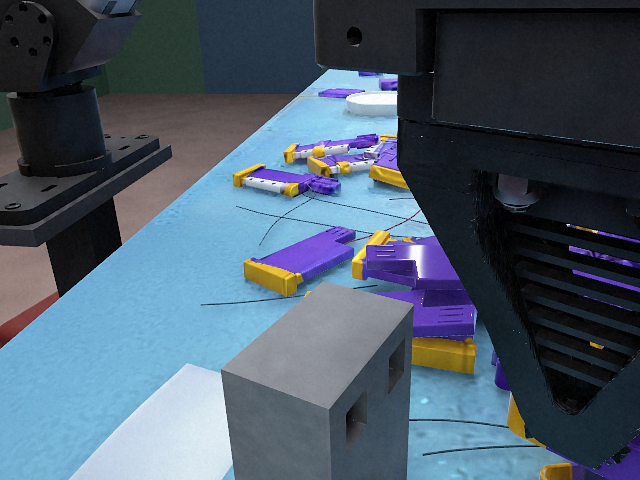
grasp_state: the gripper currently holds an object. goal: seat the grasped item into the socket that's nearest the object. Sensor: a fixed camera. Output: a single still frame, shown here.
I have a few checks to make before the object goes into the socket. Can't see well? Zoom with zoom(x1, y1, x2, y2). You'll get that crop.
zoom(290, 130, 640, 480)
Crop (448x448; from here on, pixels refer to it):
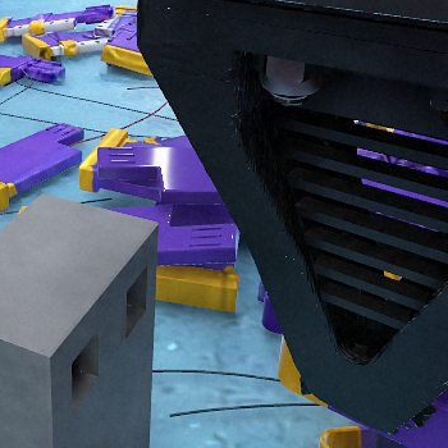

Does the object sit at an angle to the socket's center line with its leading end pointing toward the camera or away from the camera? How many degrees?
away, 8°

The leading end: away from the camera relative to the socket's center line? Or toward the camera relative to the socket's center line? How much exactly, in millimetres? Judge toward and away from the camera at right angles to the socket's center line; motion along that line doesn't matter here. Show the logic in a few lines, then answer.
Leading end at (282, 344), socket at (136, 301)
Gap along the axis ≈ 31.0 mm
Pushed straight in, it lands at (131, 297)
Its miss has a component of 6.2 px toward the camera
Scale that way ≈ 1.48 px/mm
Offset = 6.2 / 1.48 = 4.2 mm
Answer: toward, 4.2 mm

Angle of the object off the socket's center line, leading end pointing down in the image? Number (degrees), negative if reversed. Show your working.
Leading end at (282, 344)
20 mm back along its center line: (393, 393)
If it were straight, that would be at (398, 379)
The difference has a component of 14.5 px down in the image
At about 5.85 px/mm, that's 14.5 / 5.85 = 2.5 mm
Its tail end leans asin(2.5 / 20) = 7° that way, so its leading end points up in the image
Answer: -7

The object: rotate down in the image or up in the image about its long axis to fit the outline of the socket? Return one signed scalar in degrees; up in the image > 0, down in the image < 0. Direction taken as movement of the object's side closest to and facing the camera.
0

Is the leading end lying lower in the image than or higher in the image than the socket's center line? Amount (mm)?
higher, 0.4 mm

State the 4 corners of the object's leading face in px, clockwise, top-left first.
(293, 311), (286, 357), (271, 376), (278, 330)

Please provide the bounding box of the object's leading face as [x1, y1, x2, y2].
[271, 311, 293, 376]

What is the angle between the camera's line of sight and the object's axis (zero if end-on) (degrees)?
75°

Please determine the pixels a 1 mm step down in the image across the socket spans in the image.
4.7

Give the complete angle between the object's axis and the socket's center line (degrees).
11°
